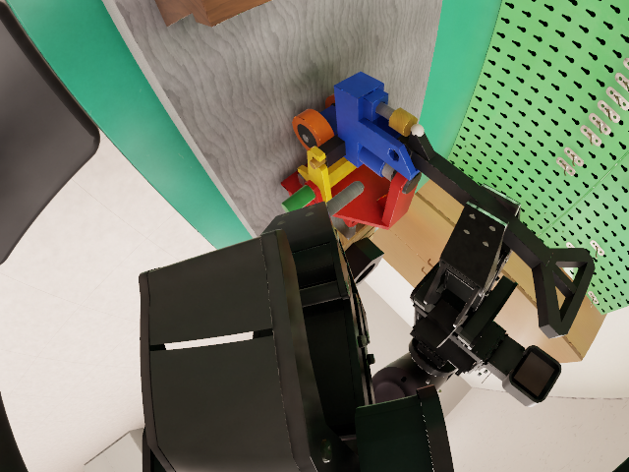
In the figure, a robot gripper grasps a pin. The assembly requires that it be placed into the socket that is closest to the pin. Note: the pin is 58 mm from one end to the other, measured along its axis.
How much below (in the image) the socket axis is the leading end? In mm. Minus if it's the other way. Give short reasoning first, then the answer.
Leading end at (360, 185), socket at (393, 155)
Gap along the axis ≈ 32.2 mm
Pushed straight in, it lands at (395, 157)
Its miss has a component of 3.2 px down in the image
Scale that way ≈ 1.56 px/mm
Offset = 3.2 / 1.56 = 2.1 mm
So: 2.1
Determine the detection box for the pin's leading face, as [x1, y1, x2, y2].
[356, 179, 364, 190]
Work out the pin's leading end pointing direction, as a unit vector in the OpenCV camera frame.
[0.75, -0.60, 0.28]
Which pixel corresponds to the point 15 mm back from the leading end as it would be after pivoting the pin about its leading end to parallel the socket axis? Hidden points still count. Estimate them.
(342, 199)
